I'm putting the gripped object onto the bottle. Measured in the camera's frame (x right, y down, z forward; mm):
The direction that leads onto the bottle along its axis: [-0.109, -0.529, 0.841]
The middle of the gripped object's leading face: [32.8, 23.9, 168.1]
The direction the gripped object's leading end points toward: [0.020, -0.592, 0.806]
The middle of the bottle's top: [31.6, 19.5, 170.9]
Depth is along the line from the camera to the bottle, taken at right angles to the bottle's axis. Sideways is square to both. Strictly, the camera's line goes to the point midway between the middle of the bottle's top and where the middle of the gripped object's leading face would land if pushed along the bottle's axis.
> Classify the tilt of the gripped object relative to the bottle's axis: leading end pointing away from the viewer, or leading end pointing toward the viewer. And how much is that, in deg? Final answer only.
1 degree toward
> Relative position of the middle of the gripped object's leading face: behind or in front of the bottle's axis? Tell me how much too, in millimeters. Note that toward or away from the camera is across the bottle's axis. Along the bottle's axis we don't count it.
2.3 mm behind
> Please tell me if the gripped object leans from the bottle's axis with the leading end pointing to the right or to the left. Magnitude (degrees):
8 degrees right
